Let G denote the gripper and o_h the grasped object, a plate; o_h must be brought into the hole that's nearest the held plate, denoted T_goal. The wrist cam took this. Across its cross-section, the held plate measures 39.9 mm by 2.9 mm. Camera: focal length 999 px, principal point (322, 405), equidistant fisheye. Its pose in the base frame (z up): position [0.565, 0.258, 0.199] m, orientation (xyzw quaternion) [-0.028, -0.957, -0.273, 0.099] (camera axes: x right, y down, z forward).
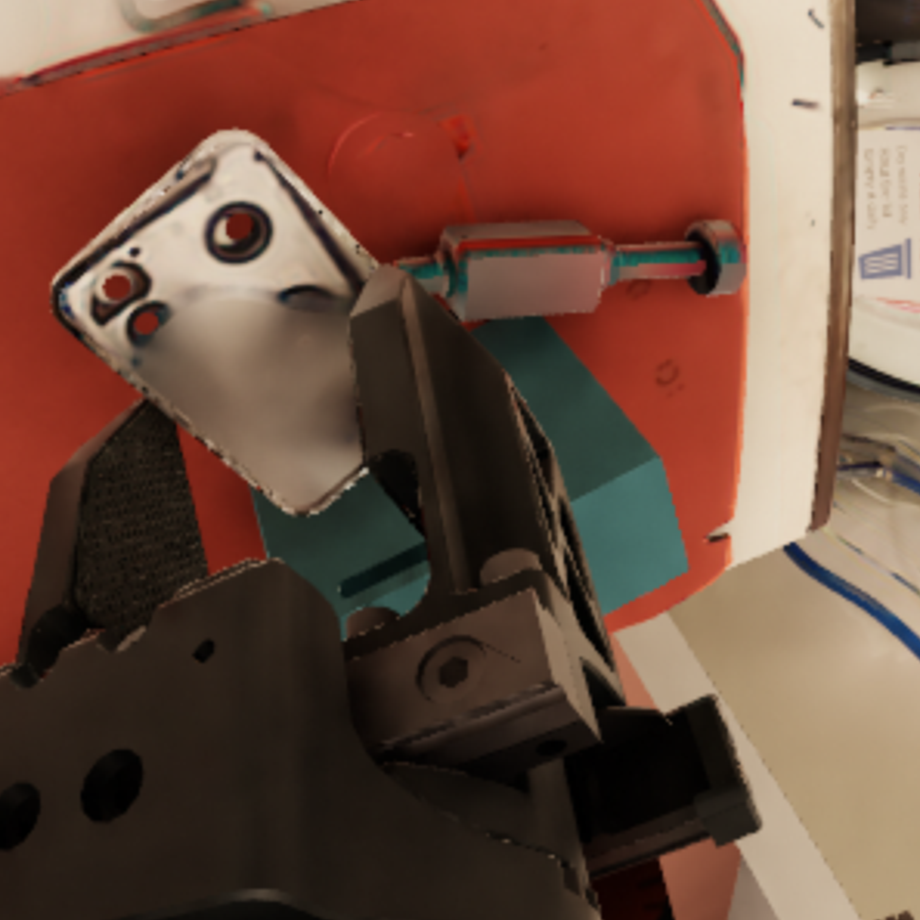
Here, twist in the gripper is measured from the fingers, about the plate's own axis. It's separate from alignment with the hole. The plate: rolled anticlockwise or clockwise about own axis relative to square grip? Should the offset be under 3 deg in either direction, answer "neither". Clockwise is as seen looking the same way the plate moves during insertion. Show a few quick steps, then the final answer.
Across its leading end, its midline runs from (310, 515) to (468, 382)
Square in the fingers, that would run from (305, 498) to (476, 398)
So it's rolled about 15° anticlockwise
So: Anticlockwise
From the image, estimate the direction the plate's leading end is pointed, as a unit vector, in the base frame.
[-0.62, 0.78, -0.06]
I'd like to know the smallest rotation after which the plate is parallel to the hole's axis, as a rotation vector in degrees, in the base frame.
[3, 1, -14]
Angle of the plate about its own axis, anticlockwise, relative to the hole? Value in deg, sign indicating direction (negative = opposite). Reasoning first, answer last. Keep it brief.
Across its leading end, its midline runs from (310, 515) to (468, 382)
Matched to the hole, that would run from (308, 511) to (470, 386)
So it's rolled about 4° anticlockwise
So: 4
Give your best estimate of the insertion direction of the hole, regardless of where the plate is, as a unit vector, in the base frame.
[-0.42, 0.91, 0.00]
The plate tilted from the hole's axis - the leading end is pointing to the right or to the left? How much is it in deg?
Right, 14 deg
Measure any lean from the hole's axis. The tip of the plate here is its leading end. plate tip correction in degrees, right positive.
-14
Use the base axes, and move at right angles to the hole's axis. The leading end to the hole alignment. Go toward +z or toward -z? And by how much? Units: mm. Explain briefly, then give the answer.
Move to the right ≈ 0.5 mm, along [-0.91, -0.42, -0.03]
Move further from the camera ≈ -0.2 mm, along [0.02, 0.01, -1.00]
z: 0.5 × -0.03 + -0.2 × -1.0 = 0.2 mm
So: +z, 0.2 mm
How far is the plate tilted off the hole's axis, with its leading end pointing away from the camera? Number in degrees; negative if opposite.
3
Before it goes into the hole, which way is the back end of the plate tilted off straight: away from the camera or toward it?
The back end is tilted 3° toward the camera.
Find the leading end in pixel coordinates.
(388, 450)
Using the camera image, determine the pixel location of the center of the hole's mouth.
(439, 543)
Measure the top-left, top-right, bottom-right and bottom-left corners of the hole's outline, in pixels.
(337, 583), (534, 485), (544, 500), (342, 600)
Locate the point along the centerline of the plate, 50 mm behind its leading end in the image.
(193, 262)
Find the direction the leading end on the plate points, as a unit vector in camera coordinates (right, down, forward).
[0.60, 0.57, 0.57]
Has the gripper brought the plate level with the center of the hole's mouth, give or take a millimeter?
No
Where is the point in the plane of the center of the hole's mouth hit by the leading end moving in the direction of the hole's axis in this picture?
(437, 543)
